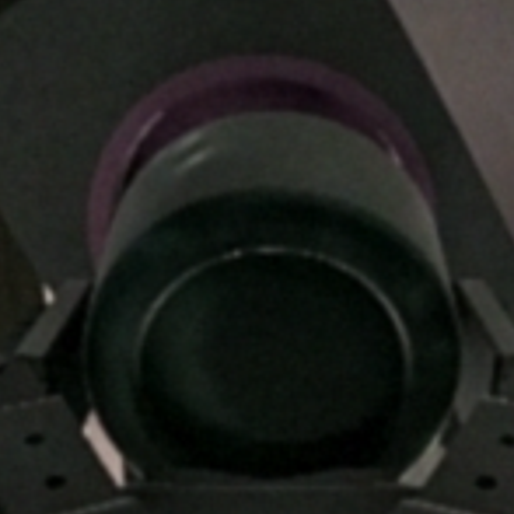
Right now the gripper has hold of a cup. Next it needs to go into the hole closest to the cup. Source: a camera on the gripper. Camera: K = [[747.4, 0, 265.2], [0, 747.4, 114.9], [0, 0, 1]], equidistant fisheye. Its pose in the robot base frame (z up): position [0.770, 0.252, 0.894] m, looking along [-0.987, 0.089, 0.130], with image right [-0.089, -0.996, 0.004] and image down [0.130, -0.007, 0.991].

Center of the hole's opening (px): (260, 232)
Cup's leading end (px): (273, 279)
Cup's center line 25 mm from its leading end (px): (272, 323)
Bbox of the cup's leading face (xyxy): [105, 111, 439, 423]
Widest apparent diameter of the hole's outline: 306 px
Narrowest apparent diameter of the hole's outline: 292 px
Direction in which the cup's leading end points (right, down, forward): [0.01, -0.14, 0.99]
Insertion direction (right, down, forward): [0.02, -0.13, 0.99]
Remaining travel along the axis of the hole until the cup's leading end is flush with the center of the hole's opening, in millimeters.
Hard to tell from this far: probably 16 to 37 mm. A closer look would help.
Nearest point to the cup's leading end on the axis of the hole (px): (258, 260)
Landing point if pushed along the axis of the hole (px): (274, 249)
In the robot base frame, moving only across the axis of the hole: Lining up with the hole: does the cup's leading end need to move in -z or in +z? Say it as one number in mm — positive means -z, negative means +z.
4.6
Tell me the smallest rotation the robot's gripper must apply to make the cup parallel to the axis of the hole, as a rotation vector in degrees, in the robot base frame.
[0, 0, 0]
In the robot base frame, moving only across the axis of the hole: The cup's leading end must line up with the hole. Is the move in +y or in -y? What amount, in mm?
3.3 mm +y
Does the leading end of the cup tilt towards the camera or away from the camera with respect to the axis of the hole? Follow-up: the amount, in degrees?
0.4° towards
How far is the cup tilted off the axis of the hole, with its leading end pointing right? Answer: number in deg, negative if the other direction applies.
-0.5
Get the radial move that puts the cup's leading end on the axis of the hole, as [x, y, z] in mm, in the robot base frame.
[0.2, 3.3, -4.6]
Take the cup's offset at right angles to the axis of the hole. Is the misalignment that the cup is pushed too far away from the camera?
Yes
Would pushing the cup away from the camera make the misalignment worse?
Yes
